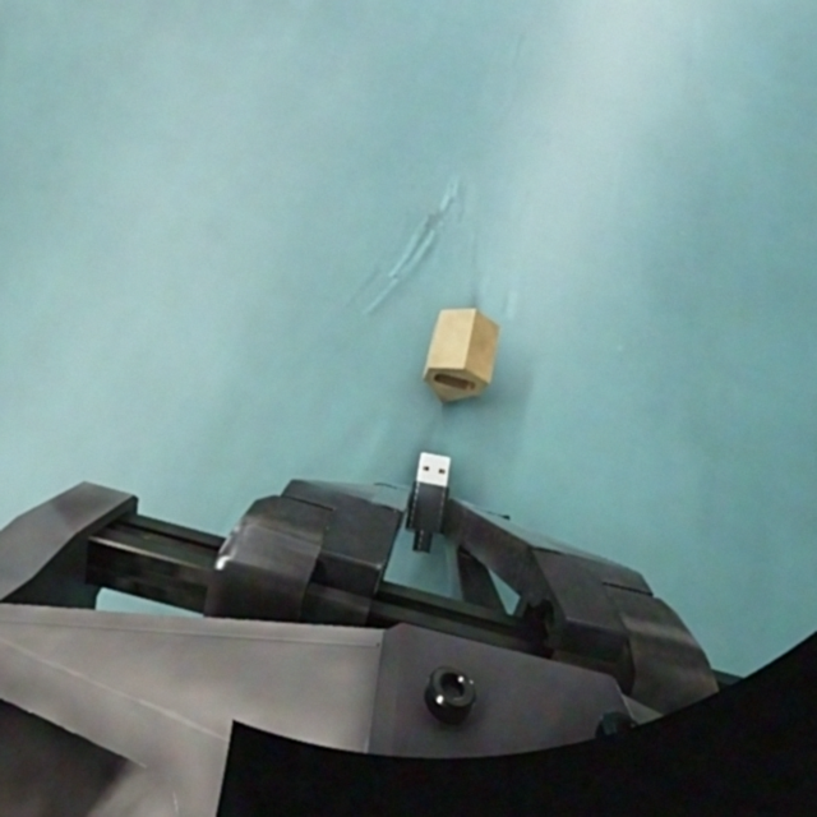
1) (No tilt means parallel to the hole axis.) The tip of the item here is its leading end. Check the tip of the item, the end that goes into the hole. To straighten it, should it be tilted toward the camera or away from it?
Toward the camera
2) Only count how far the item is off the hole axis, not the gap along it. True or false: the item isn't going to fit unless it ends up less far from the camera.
True
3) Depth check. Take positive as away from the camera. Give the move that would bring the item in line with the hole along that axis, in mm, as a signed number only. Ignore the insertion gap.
-5.6
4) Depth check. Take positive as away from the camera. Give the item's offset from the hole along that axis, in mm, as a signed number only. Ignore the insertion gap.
+5.6
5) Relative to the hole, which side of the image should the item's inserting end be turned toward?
Right
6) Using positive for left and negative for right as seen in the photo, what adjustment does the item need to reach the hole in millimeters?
-1.4 mm
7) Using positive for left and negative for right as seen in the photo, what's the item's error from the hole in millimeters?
+1.4 mm
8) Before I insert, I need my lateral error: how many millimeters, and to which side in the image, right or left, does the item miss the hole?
1.4 mm, left
